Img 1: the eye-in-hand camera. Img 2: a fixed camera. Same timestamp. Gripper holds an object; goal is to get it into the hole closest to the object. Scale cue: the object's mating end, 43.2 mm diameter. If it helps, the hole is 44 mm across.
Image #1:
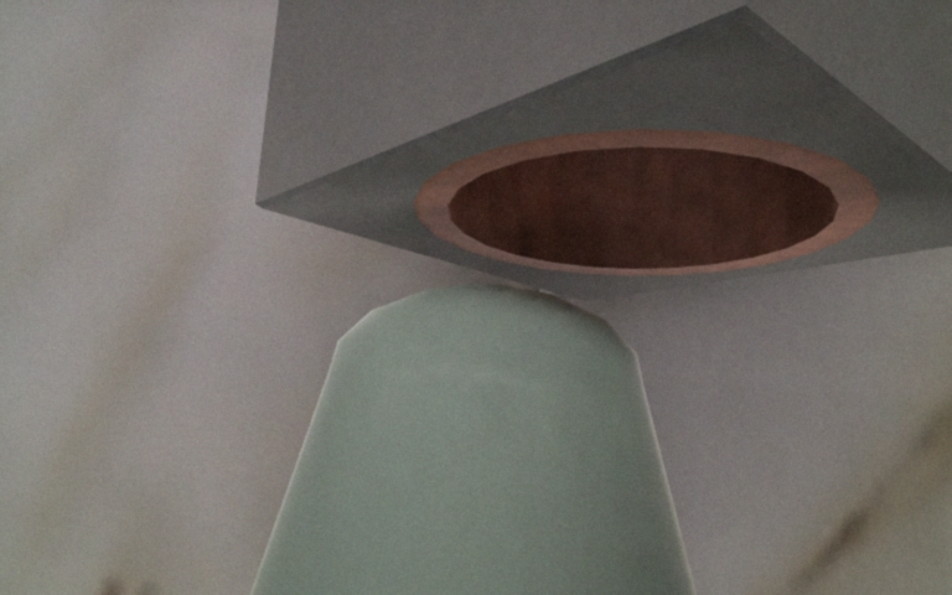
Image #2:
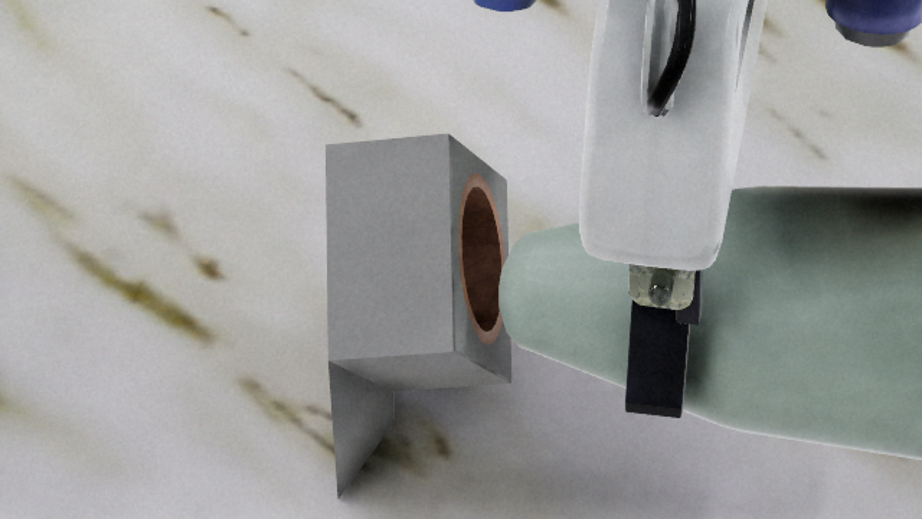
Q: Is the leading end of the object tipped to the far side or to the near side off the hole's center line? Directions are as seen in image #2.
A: near side
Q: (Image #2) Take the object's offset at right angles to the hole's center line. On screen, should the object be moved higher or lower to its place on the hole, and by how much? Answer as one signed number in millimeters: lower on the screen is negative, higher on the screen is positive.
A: +9 mm
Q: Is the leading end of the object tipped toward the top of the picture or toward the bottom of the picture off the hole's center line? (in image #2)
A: up
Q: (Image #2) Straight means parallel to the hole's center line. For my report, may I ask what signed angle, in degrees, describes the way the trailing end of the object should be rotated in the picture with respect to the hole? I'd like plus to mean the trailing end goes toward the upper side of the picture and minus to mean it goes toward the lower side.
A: +9°
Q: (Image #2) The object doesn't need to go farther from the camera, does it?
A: Yes, it does.
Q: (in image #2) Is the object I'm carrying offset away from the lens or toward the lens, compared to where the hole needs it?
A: It's offset toward the lens.
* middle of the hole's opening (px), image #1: (634, 220)
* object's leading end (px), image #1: (492, 284)
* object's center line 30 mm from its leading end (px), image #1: (478, 544)
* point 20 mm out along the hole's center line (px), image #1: (632, 390)
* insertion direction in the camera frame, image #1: [0.05, -0.97, 0.22]
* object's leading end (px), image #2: (499, 287)
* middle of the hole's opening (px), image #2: (482, 259)
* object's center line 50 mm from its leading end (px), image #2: (667, 300)
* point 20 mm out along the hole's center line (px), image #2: (546, 254)
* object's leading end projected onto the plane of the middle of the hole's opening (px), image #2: (472, 289)
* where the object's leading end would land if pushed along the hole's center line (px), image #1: (495, 214)
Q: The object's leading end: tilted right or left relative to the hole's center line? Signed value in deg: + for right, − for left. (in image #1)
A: 1
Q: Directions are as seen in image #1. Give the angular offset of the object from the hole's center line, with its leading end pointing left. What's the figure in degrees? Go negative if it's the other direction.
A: -1
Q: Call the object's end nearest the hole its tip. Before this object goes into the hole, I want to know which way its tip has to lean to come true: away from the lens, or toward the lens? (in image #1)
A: Away from the lens
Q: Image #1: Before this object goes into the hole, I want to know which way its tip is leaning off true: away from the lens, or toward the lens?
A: Toward the lens
